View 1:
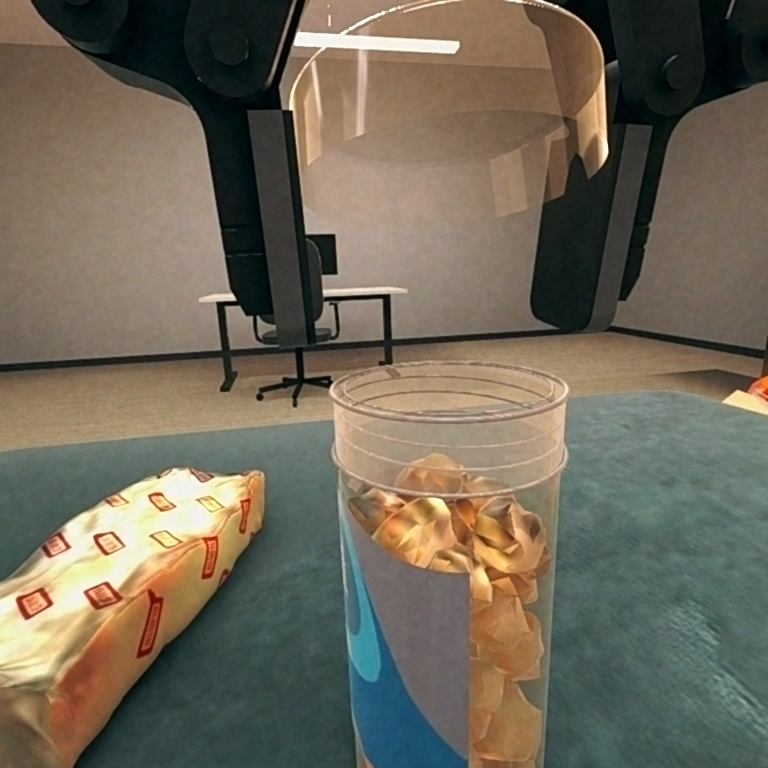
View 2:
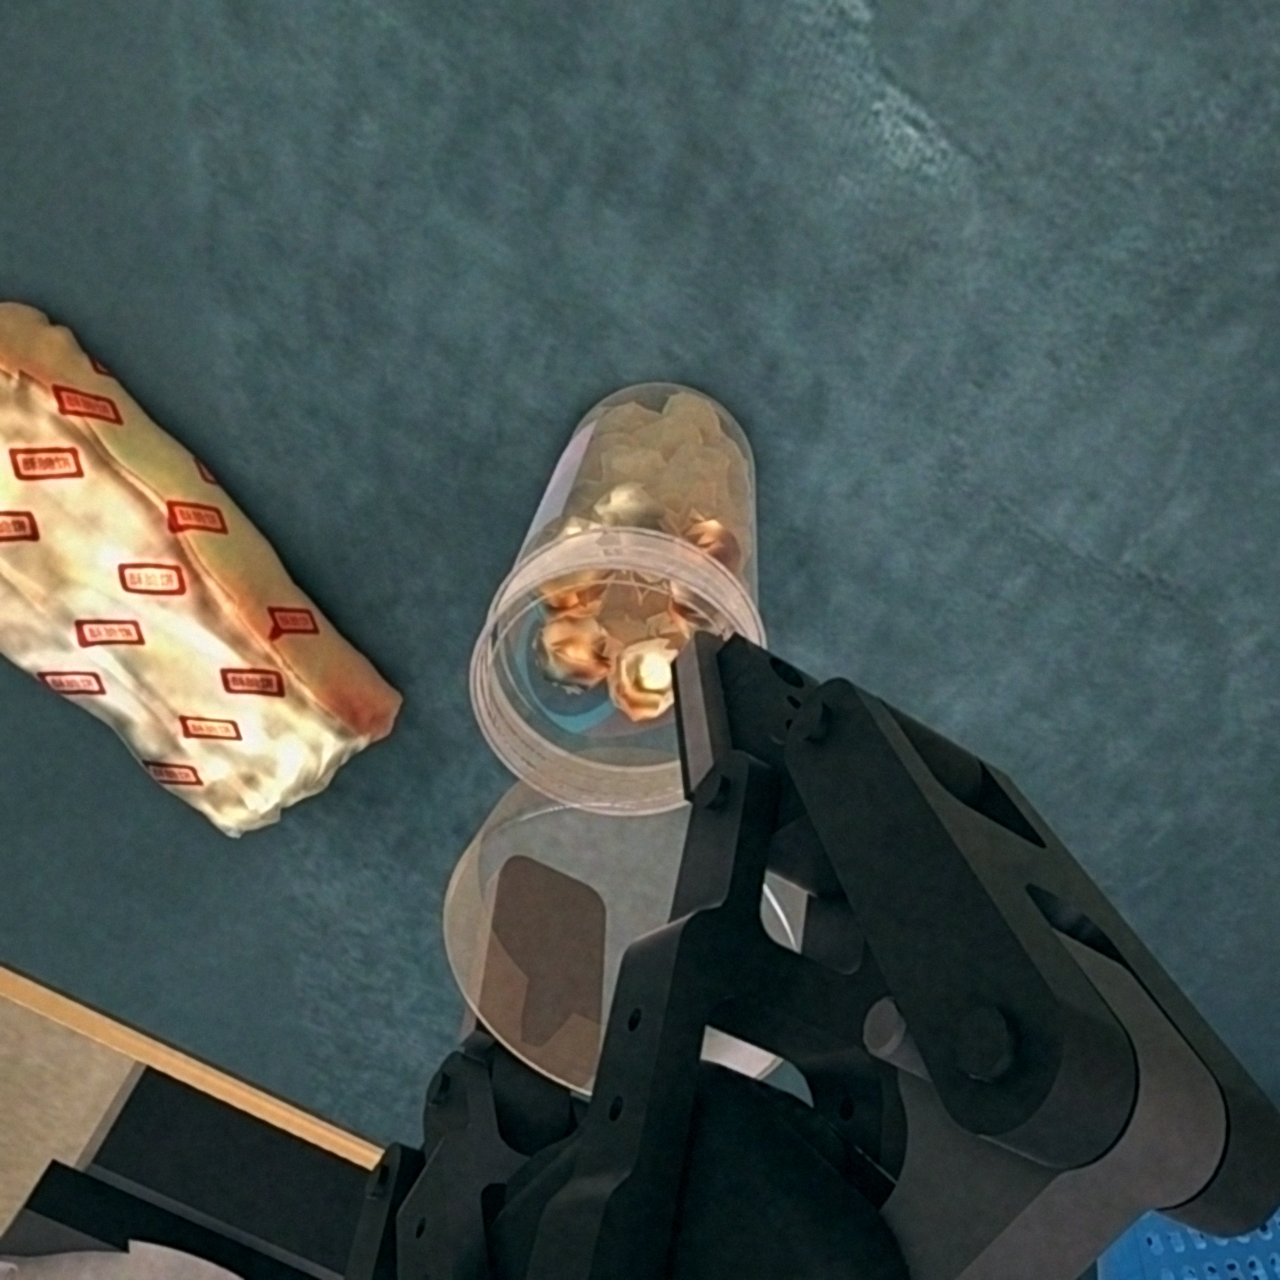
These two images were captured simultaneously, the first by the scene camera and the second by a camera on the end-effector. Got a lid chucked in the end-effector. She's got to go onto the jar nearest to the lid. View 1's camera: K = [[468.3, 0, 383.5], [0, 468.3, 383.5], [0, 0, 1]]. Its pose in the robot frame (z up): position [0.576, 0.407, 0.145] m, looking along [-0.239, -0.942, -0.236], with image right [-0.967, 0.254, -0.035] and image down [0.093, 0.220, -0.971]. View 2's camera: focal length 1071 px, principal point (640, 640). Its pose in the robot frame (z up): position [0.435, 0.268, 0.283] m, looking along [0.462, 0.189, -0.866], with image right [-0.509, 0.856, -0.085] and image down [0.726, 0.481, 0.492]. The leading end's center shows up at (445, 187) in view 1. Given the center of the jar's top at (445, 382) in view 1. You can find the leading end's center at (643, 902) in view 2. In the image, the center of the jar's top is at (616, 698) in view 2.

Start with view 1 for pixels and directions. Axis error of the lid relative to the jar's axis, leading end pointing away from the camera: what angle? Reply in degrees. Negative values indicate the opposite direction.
-9.8
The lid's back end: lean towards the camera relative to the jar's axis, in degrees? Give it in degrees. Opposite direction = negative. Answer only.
-9.8
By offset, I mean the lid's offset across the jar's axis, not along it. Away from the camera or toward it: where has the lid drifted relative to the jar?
Toward it
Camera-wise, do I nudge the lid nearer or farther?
farther
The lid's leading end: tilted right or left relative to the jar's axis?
Right
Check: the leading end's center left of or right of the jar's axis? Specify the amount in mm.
Right, 0.1 mm
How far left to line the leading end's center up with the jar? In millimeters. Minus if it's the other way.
0.1
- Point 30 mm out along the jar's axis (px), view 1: (444, 250)
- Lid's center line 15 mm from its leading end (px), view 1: (439, 104)
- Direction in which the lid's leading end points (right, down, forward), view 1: [0.07, 1.00, 0.06]
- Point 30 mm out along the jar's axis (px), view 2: (596, 800)
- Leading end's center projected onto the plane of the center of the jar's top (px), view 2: (661, 749)
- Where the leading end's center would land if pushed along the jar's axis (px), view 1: (445, 398)
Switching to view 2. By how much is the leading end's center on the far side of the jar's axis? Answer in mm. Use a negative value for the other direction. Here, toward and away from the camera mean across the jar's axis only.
9.7
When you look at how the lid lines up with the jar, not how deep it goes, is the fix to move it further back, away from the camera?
No
